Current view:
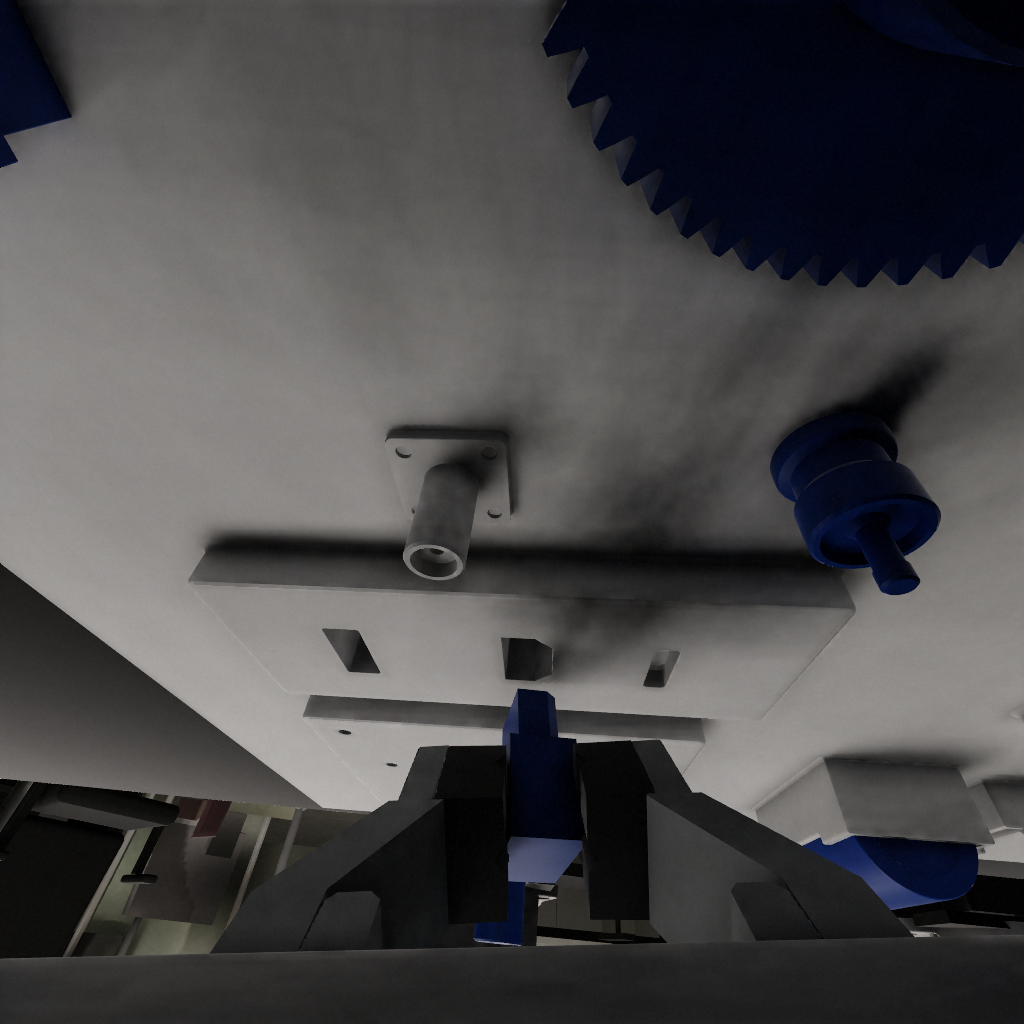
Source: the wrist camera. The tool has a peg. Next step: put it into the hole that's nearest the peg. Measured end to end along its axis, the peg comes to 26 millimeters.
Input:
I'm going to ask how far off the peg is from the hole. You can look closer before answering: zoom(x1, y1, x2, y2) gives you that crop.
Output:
zoom(360, 580, 680, 900)
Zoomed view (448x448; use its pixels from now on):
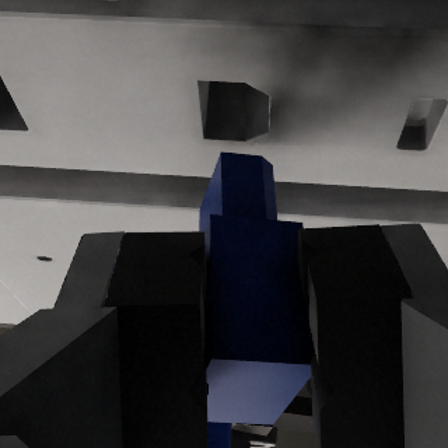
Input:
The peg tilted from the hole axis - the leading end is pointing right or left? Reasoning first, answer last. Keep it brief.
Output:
Leading end at [236, 185]
20 mm back along its center line: [242, 334]
If it were straight, that would be at [228, 341]
The difference has a component of 13.7 px right
At about 7.9 px/mm, that's 13.7 / 7.9 = 1.7 mm
Its tail end leans asin(1.7 / 20) = 5° that way, so its leading end points left
So: left
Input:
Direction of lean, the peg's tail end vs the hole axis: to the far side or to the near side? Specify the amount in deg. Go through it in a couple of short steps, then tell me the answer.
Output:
If it were straight, the peg would be seen about 69° from end-on
It's seen about 60° from end-on
Its tail end leans 69 - 60 = 9° to the near side, so its leading end points to the far side
So: 9° to the near side
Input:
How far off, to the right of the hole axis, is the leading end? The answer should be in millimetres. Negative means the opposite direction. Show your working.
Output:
Leading end at [236, 185], hole at [235, 114]
Gap along the axis ≈ 7.5 mm
Pushed straight in, it lands at [238, 136]
Its miss has a component of 4.6 px right
Scale that way ≈ 6.6 px/mm
Offset = 4.6 / 6.6 = 0.7 mm
So: 0.7
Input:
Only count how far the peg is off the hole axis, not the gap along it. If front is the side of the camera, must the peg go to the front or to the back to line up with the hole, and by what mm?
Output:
To the front, 7.5 mm.
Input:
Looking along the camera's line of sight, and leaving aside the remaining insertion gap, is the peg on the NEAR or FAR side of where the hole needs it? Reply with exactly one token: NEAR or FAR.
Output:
FAR
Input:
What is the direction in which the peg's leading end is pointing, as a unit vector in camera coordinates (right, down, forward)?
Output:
[-0.01, -0.62, 0.79]
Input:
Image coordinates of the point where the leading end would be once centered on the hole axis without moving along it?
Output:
[232, 164]
